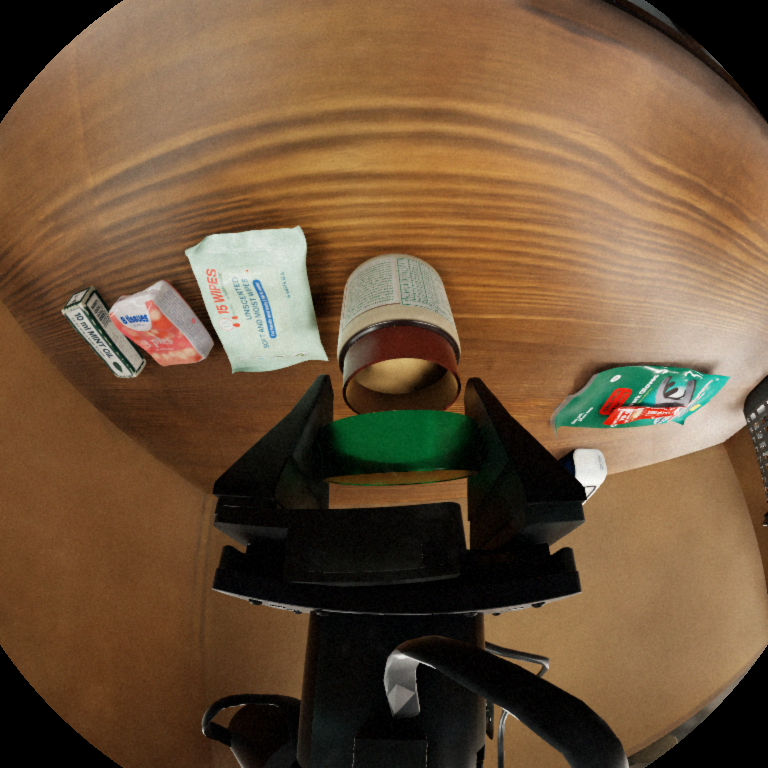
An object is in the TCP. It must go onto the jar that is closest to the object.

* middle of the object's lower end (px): [399, 432]
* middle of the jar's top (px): [402, 394]
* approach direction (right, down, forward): [-0.03, -0.81, 0.58]
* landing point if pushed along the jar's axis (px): [396, 385]

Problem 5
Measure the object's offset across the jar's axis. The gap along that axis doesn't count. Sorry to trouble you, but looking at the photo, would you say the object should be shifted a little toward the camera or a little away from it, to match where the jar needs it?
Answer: away

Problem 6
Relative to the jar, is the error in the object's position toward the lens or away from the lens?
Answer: Toward the lens

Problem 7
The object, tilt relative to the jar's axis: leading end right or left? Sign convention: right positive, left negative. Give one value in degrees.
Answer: 1

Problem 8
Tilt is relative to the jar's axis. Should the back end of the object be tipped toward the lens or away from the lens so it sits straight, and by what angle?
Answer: Toward the lens, 14°

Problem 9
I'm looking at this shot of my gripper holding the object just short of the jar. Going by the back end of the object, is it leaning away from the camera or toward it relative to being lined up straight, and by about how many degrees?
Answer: Away from the camera, 14°
